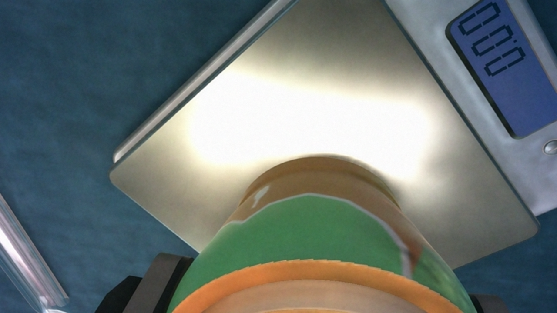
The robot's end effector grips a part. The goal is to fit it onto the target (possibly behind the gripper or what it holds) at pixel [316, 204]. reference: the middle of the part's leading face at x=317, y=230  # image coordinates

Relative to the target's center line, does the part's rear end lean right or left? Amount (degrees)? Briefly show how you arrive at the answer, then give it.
Leading end at x=317, y=230
20 mm back along its center line: x=317, y=281
If it were straight, that would be at x=315, y=288
The difference has a component of 1.5 px right
At about 4.2 px/mm, that's 1.5 / 4.2 = 0.4 mm
Its rear end leans asin(0.4 / 20) = 1° that way, so its leading end points left
So: Right, 1°
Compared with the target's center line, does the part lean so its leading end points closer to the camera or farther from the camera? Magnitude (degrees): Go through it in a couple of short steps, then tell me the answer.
Leading end at x=317, y=230
20 mm back along its center line: x=317, y=281
If it were straight, that would be at x=315, y=288
The difference has a component of 6.5 px closer to the camera
At about 2.76 px/mm, that's 6.5 / 2.76 = 2.4 mm
Its rear end leans asin(2.4 / 20) = 7° that way, so its leading end points farther from the camera
So: Farther, 7°
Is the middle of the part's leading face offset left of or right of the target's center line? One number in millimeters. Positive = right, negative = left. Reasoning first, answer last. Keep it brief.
Leading end at x=317, y=230, target at x=316, y=204
Gap along the axis ≈ 10.5 mm
Pushed straight on, it lands at x=318, y=207
Its miss has a component of 2.1 px right
Scale that way ≈ 3.23 px/mm
Offset = 2.1 / 3.23 = 0.7 mm
So: 0.7
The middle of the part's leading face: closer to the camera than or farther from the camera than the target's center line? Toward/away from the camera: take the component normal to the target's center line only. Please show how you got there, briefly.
Leading end at x=317, y=230, target at x=316, y=204
Gap along the axis ≈ 10.5 mm
Pushed straight on, it lands at x=318, y=207
Its miss has a component of 3.0 px farther from the camera
Scale that way ≈ 2.5 px/mm
Offset = 3.0 / 2.5 = 1.2 mm
So: Farther
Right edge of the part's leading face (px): x=403, y=234
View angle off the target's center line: 39°
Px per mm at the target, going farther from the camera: 2.5
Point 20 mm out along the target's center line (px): x=314, y=252
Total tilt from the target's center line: 7°
